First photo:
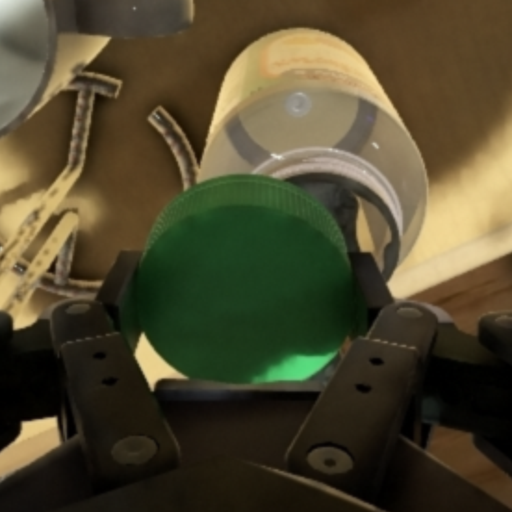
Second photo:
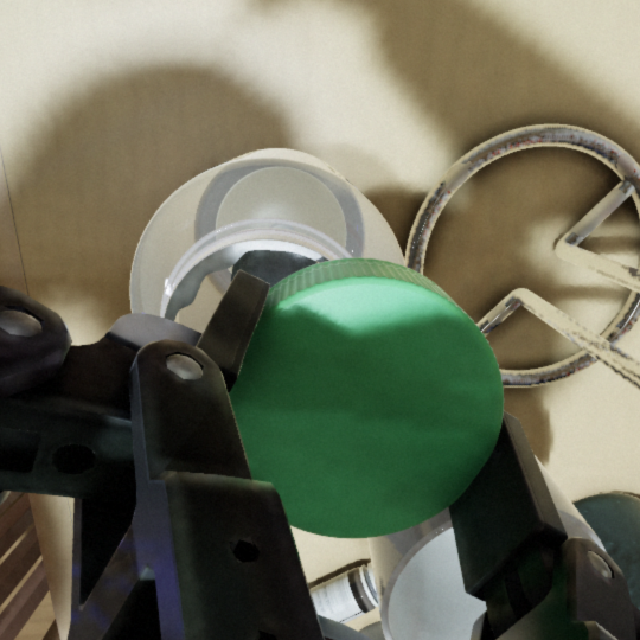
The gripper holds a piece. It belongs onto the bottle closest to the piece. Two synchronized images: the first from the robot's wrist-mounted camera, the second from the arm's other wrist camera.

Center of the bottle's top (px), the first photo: [317, 247]
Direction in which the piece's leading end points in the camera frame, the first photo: [0.06, -0.33, 0.94]
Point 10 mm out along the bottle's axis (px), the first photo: [319, 265]
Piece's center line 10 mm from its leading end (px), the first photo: [244, 285]
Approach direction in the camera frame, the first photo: [0.07, -0.32, 0.95]

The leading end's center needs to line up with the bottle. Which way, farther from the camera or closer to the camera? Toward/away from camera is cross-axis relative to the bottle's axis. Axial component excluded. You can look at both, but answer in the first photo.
Closer
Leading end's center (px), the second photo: [354, 383]
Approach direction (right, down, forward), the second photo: [-0.11, -0.37, 0.92]
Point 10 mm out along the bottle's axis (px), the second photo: [267, 359]
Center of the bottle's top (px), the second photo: [269, 343]
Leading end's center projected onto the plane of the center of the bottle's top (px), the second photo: [352, 372]
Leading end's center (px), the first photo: [245, 266]
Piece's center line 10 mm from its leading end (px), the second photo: [359, 402]
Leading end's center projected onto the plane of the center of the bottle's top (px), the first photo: [246, 254]
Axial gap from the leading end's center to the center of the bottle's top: 6 mm
